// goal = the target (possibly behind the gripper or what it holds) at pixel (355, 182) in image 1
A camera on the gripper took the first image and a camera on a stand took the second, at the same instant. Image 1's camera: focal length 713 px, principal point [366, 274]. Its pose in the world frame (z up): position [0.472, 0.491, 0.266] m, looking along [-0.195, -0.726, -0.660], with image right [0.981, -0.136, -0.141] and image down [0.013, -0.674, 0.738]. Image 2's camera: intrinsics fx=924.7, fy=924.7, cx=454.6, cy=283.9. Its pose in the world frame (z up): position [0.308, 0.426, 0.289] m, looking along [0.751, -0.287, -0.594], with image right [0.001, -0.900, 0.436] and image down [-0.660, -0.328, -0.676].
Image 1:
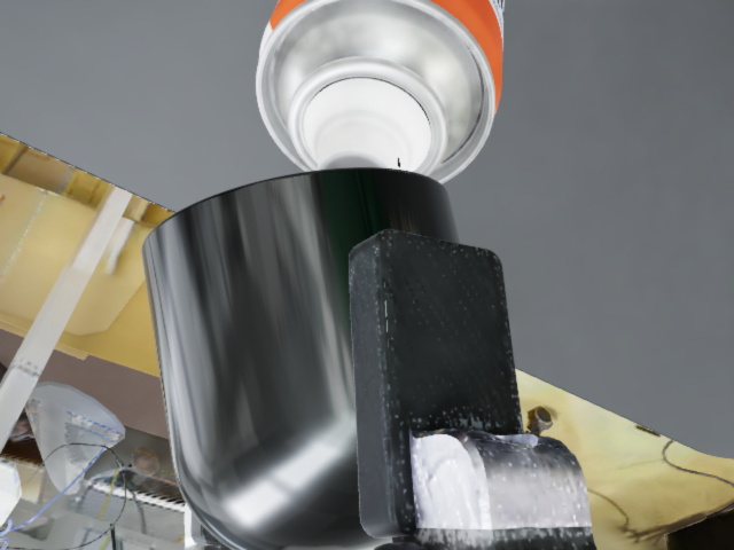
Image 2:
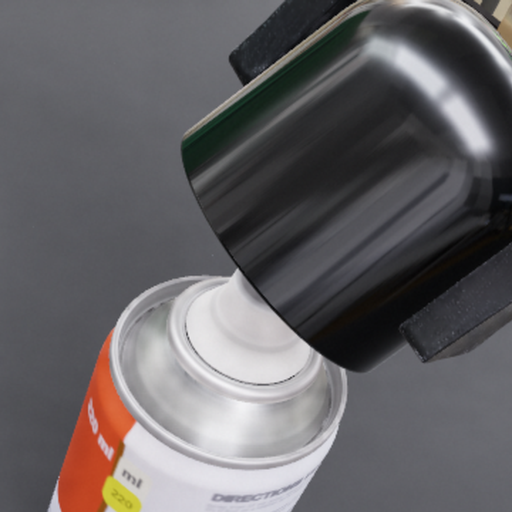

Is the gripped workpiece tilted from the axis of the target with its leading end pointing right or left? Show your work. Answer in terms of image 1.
Leading end at [300, 233]
50 mm back along its center line: [358, 532]
If it were straight, that would be at [220, 508]
The difference has a component of 147.7 px right
At about 7.05 px/mm, that's 147.7 / 7.05 = 21.0 mm
Its rear end leans asin(21.0 / 50) = 25° that way, so its leading end points left
Answer: left

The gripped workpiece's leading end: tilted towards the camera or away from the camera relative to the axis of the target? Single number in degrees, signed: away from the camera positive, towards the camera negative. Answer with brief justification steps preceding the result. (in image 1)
If it were straight, the gripped workpiece would be seen about 47° from end-on
It's seen about 72° from end-on
Its rear end leans 72 - 47 = 25° away from the camera, so its leading end points towards the camera
Answer: -25

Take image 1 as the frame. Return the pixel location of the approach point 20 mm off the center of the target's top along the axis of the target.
[337, 260]

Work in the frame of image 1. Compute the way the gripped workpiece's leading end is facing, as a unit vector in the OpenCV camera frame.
[-0.21, -0.95, 0.24]

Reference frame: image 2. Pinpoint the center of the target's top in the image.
[273, 284]

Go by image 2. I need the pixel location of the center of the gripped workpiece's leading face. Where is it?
[285, 250]

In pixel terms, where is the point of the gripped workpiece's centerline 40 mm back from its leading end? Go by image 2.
[466, 116]

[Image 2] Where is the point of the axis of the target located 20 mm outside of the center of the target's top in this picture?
[308, 209]

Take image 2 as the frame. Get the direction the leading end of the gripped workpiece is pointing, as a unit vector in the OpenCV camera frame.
[-0.81, 0.57, 0.16]

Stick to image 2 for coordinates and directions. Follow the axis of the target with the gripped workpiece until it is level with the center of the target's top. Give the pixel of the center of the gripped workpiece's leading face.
[259, 306]

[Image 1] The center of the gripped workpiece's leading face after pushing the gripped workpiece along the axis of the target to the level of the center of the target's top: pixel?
[316, 176]

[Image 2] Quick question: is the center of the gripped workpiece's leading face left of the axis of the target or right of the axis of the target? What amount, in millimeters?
left, 0.5 mm

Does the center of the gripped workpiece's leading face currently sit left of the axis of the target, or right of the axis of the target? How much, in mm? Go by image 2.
left, 0.5 mm
